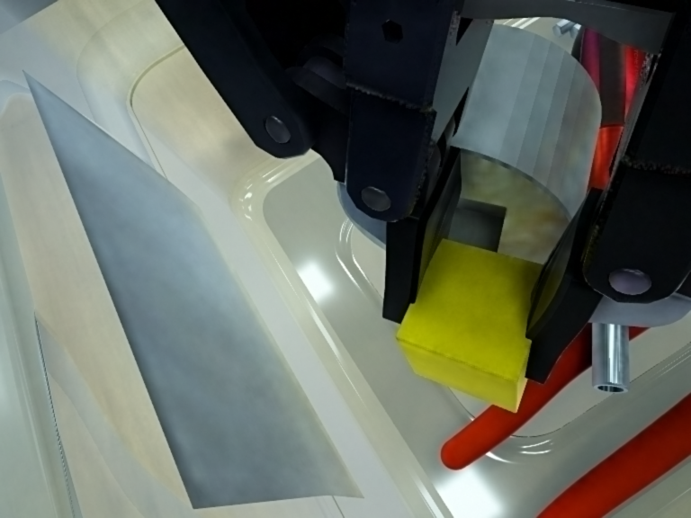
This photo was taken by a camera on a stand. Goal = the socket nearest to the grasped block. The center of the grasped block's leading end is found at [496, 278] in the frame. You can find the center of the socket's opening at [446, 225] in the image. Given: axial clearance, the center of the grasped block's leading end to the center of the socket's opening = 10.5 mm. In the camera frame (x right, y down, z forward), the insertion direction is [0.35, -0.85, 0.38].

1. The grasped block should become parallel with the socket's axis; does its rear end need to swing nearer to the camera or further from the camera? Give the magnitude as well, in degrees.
Nearer, 1°
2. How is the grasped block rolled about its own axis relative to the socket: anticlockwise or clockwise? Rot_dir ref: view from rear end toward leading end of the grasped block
Anticlockwise
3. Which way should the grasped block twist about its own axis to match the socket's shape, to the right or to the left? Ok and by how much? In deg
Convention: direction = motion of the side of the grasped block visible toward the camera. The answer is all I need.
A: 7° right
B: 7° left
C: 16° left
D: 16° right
A
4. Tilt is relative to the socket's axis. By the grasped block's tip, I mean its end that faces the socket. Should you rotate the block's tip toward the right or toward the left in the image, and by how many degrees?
Toward the left, 5°
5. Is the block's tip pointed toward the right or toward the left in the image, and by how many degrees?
Toward the right, 5°
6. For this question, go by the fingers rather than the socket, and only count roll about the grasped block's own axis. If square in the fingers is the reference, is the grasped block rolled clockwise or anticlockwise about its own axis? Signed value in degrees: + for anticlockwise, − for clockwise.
+9
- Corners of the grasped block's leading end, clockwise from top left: [439, 236], [556, 267], [548, 316], [451, 286]
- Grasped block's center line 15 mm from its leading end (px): [474, 335]
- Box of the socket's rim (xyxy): [392, 183, 506, 262]
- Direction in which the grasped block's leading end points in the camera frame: [0.43, -0.83, 0.34]
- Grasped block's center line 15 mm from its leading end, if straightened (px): [480, 337]
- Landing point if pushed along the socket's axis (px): [506, 240]
